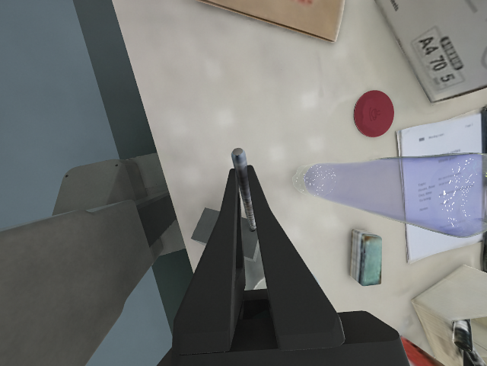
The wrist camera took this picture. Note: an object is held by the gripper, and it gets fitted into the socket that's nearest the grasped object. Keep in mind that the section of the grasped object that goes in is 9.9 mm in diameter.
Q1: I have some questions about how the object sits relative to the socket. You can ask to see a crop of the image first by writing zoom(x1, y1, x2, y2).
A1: zoom(200, 180, 300, 280)
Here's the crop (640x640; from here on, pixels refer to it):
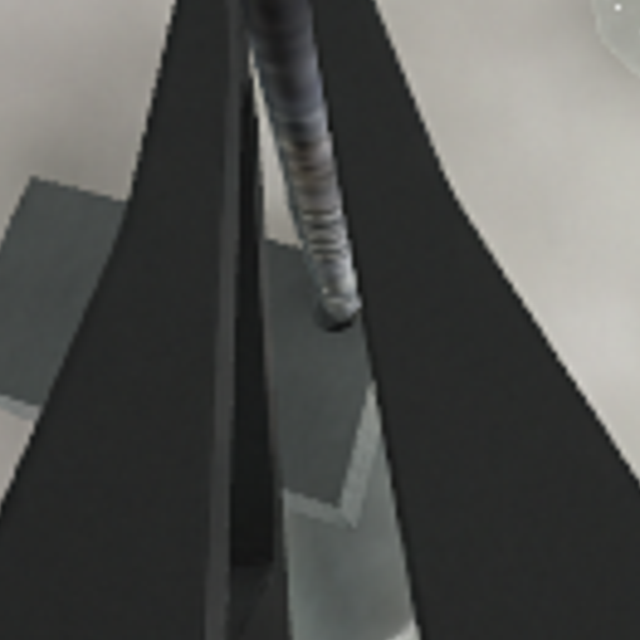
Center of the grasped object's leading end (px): (342, 296)
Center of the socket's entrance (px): (334, 306)
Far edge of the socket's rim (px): (327, 281)
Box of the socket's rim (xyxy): [308, 280, 360, 332]
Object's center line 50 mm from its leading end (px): (319, 187)
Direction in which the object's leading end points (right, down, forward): [0.12, 0.56, 0.82]
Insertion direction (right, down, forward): [0.13, 0.52, 0.84]
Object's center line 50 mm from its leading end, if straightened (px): (317, 200)
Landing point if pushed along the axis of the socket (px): (346, 312)
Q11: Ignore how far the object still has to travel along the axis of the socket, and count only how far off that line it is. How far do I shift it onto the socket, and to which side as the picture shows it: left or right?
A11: 2.0 mm to the left
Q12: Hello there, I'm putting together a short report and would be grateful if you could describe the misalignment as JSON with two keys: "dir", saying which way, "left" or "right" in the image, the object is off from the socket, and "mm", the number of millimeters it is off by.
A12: {"dir": "right", "mm": 2.0}
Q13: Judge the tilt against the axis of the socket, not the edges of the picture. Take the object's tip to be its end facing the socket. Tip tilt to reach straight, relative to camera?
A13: 2° away from the camera.
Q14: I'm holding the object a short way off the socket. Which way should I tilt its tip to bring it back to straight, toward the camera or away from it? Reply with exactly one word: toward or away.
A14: away
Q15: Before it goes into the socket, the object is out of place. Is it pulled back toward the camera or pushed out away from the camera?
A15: Pulled back
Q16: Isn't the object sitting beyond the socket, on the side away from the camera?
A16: No
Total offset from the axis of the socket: 2.7 mm
